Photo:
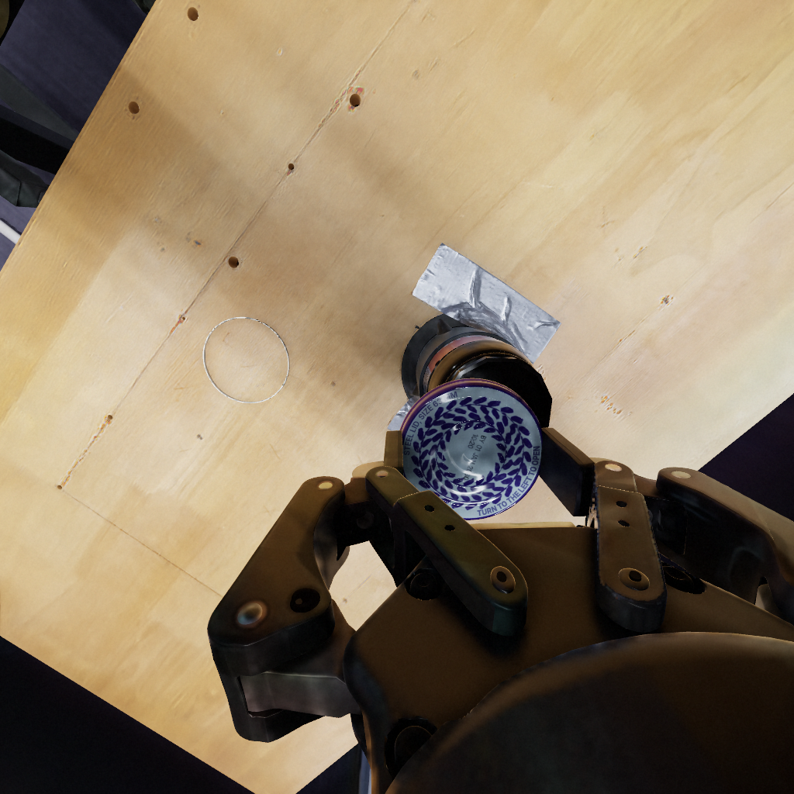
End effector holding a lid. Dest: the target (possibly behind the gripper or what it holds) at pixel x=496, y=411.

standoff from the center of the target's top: 29 mm
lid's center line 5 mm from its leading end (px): (470, 452)
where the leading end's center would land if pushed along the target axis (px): (459, 428)
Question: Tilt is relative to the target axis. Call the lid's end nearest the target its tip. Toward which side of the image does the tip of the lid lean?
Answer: Left
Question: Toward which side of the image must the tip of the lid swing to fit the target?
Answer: Right
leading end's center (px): (468, 448)
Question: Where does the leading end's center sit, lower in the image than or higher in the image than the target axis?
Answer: lower
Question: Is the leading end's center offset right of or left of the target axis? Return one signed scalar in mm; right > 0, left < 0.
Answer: -20
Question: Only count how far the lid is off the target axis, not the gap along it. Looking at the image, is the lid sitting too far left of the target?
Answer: Yes
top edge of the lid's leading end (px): (471, 377)
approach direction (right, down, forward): [0.03, -0.25, 0.97]
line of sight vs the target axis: 22°
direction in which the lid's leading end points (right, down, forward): [-0.01, -0.23, 0.97]
